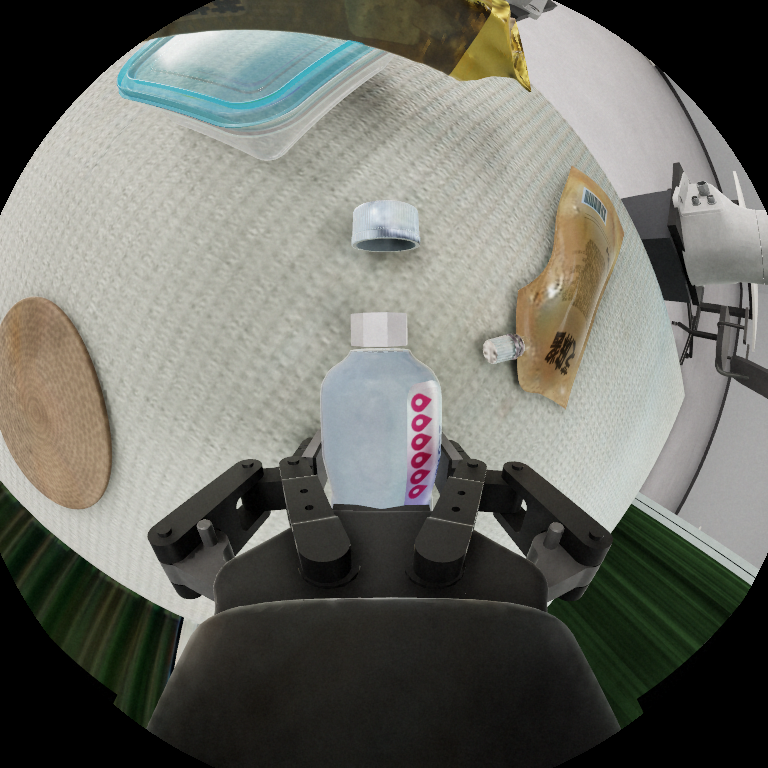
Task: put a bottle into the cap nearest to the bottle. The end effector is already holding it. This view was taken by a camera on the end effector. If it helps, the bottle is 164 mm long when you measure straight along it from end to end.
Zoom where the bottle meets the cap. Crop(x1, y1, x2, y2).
crop(200, 180, 540, 520)
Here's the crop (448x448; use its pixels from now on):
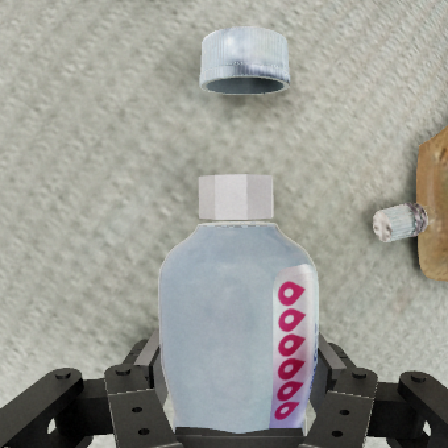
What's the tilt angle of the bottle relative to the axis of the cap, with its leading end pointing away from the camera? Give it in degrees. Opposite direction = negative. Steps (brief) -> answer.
Leading end at (236, 175)
50 mm back along its center line: (237, 320)
If it were straight, that would be at (237, 317)
The difference has a component of 3.1 px towards the camera
At about 1.08 px/mm, that's 3.1 / 1.08 = 2.9 mm
Its tail end leans asin(2.9 / 50) = 3° that way, so its leading end points away from the camera
Final answer: +3
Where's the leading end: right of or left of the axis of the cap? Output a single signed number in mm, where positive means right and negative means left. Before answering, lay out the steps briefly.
Leading end at (236, 175), cap at (244, 86)
Gap along the axis ≈ 31.3 mm
Pushed straight in, it lands at (236, 83)
Its miss has a component of 8.5 px left
Scale that way ≈ 3.0 px/mm
Offset = 8.5 / 3.0 = 2.8 mm
Final answer: -2.8
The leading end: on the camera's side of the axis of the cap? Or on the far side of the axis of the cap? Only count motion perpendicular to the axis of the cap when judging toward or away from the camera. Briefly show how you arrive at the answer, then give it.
Leading end at (236, 175), cap at (244, 86)
Gap along the axis ≈ 31.3 mm
Pushed straight in, it lands at (236, 83)
Its miss has a component of 2.5 px towards the camera
Scale that way ≈ 0.63 px/mm
Offset = 2.5 / 0.63 = 4.0 mm
Final answer: Camera's side
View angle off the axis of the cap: 78 degrees
